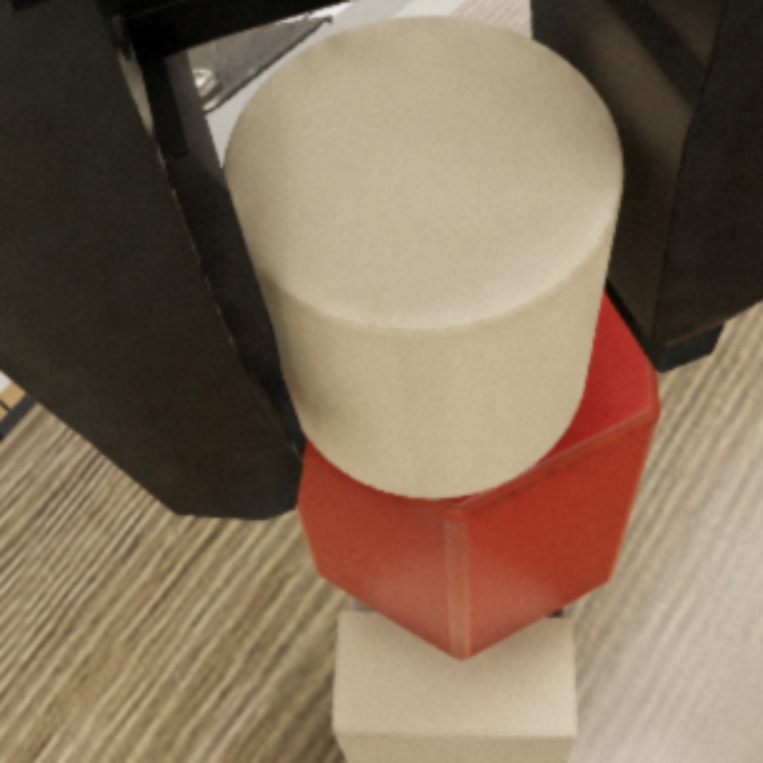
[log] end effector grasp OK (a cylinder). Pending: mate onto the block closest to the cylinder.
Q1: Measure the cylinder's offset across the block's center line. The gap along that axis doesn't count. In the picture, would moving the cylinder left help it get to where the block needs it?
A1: No
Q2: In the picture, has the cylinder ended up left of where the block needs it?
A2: Yes
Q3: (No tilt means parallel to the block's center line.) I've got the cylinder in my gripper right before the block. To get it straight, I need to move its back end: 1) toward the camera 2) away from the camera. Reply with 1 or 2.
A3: 2
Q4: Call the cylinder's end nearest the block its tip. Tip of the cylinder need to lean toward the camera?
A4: Yes
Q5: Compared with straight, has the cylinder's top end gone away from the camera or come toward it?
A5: Toward
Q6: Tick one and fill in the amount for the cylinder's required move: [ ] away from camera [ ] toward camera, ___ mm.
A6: Away from camera, 7.2 mm
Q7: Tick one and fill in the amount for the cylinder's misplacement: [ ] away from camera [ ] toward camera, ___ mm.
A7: Toward camera, 7.2 mm
